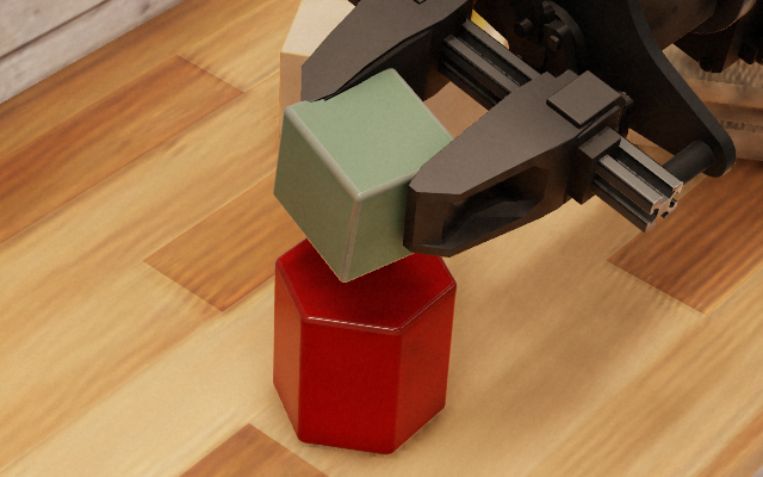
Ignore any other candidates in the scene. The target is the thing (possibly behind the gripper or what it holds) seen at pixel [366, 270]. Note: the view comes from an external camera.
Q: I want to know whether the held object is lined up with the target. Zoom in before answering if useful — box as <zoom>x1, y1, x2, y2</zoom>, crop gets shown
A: <zoom>190, 0, 630, 440</zoom>
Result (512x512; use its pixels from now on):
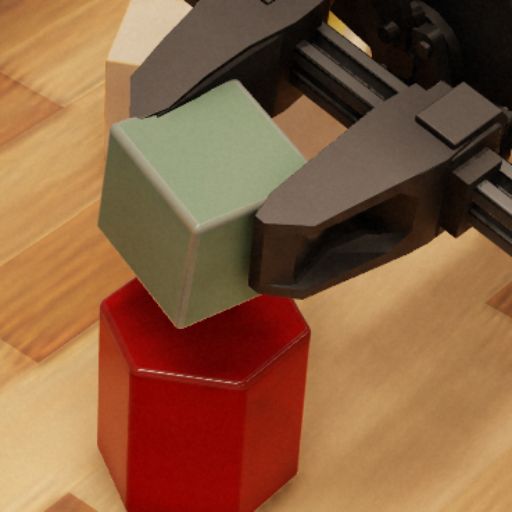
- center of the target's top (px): [206, 315]
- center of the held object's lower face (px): [198, 253]
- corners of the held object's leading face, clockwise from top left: [93, 226], [217, 177], [302, 279], [177, 333]
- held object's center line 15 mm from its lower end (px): [208, 200]
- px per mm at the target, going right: 5.0
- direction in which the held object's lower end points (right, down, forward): [-0.14, 0.64, 0.75]
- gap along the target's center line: 18 mm
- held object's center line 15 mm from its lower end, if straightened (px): [200, 191]
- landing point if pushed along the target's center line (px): [194, 323]
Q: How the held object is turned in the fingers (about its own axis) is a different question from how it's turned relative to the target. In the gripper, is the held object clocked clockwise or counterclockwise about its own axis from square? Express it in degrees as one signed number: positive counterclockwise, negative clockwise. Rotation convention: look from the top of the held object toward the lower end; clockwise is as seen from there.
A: -10
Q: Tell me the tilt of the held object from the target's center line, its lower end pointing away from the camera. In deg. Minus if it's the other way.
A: 9
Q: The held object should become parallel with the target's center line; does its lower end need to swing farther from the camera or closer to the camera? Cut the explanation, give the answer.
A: closer
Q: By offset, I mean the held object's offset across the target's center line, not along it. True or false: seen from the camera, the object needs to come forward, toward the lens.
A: False
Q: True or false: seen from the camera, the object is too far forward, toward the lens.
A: True
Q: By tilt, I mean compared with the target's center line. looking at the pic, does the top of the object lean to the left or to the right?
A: right
